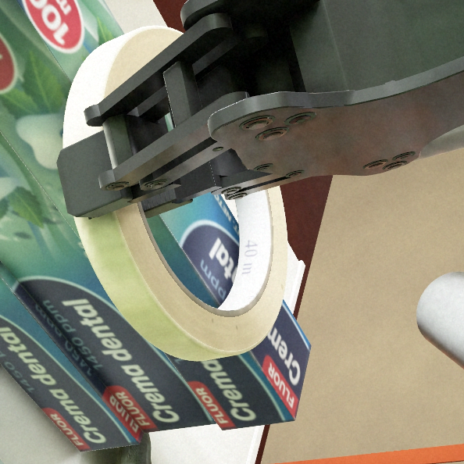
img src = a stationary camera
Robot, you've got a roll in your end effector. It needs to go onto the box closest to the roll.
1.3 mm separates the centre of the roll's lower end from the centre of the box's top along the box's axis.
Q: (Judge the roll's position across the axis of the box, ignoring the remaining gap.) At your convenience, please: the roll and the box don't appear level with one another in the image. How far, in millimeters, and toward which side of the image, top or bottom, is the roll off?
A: Toward the top, 3.7 mm
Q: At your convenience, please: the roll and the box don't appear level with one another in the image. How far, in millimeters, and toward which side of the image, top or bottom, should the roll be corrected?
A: Toward the bottom, 3.7 mm
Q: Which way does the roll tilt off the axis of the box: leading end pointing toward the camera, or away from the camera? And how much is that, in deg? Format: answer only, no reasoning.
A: Away, 1 deg
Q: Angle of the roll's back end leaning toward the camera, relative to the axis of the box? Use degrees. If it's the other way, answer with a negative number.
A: 1
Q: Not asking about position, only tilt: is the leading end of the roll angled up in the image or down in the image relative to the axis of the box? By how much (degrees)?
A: 0 deg
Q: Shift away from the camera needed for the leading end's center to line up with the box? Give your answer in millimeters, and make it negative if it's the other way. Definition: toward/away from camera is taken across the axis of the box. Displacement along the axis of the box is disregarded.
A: 12.2
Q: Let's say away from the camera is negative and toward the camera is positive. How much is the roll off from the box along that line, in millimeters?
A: +12.2 mm
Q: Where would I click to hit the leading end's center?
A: (176, 198)
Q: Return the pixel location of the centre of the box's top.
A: (194, 205)
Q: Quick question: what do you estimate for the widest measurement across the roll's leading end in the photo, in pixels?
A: 333 px
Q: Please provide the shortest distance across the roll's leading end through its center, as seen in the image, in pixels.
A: 177 px
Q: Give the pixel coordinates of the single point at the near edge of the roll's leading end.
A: (74, 226)
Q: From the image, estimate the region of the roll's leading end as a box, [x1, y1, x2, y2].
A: [61, 39, 258, 361]
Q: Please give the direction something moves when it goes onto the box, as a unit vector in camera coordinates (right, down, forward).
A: [-0.87, 0.22, 0.44]
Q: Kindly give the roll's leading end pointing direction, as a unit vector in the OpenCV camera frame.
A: [-0.86, 0.22, 0.46]
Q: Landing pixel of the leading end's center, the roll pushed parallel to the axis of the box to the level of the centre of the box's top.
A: (173, 199)
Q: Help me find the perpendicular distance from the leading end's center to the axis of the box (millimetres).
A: 12.7 mm
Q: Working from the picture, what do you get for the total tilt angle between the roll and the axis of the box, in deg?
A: 1 deg
